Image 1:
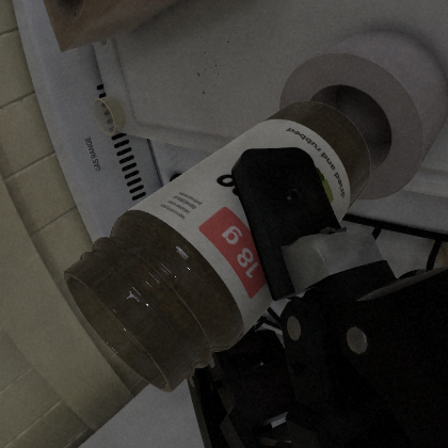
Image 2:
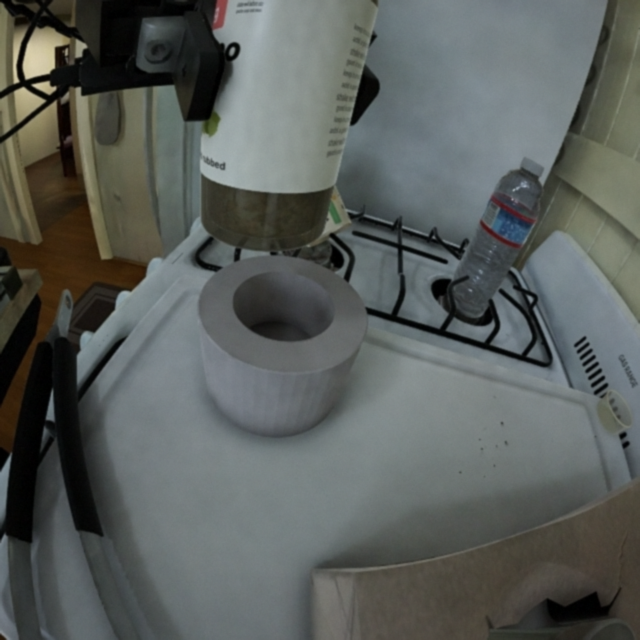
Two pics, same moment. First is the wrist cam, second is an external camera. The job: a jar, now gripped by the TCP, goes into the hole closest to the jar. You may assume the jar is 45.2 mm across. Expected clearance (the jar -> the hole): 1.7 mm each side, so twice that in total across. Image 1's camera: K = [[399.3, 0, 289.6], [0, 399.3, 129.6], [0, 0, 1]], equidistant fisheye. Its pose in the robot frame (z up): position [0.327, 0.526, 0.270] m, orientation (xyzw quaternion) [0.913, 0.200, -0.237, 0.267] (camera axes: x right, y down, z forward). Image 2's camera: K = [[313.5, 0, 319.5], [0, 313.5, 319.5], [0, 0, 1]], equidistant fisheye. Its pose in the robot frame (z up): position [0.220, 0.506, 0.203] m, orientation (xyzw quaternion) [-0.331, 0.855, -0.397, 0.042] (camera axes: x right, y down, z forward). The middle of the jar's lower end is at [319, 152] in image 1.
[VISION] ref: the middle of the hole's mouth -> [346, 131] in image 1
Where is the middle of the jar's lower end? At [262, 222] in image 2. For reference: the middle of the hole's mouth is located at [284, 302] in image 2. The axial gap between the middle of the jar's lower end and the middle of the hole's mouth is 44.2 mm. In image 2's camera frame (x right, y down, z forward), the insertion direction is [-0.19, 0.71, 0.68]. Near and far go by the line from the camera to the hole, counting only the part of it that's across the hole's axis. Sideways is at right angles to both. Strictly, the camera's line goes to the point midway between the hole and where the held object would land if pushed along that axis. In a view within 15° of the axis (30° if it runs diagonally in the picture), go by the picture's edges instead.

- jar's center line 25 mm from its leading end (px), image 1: [285, 184]
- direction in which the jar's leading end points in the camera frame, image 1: [0.53, -0.40, 0.75]
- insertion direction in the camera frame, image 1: [0.54, -0.39, 0.75]
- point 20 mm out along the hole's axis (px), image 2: [290, 267]
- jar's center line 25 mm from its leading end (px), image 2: [270, 155]
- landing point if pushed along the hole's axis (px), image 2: [254, 310]
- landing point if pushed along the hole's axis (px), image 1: [364, 112]

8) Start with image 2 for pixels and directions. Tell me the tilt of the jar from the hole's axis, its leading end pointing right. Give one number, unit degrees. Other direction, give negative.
0

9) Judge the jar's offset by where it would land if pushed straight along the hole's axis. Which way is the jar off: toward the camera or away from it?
Toward the camera, 8.0 mm.
